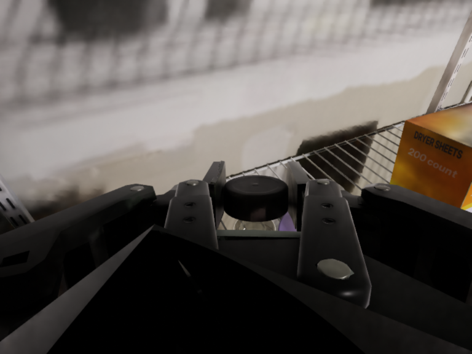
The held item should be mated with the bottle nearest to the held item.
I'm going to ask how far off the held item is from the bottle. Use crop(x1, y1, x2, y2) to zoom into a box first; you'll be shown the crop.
crop(150, 140, 360, 350)
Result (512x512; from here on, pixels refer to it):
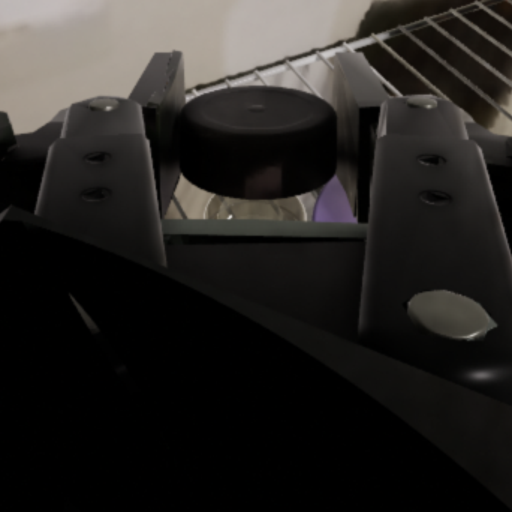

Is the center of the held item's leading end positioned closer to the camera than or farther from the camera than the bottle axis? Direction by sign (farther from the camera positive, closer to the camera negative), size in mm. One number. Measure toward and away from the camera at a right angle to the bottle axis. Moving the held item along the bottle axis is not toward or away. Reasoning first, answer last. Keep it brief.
Leading end at [257, 164], bottle at [255, 214]
Gap along the axis ≈ 30.8 mm
Pushed straight on, it lands at [255, 260]
Its miss has a component of 46.7 px closer to the camera
Scale that way ≈ 3.51 px/mm
Offset = 46.7 / 3.51 = 13.3 mm
So: -13.3

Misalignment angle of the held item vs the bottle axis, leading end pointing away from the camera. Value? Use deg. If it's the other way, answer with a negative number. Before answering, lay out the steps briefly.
If it were straight, the held item would be seen about 44° from end-on
It's seen about 65° from end-on
Its top leans 65 - 44 = 21° farther from the camera, so its leading end points closer to the camera
So: -21
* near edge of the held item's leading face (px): [255, 201]
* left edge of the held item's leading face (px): [179, 163]
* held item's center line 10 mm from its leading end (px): [257, 116]
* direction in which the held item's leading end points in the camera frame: [0.02, 0.95, 0.32]
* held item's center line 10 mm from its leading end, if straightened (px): [258, 126]
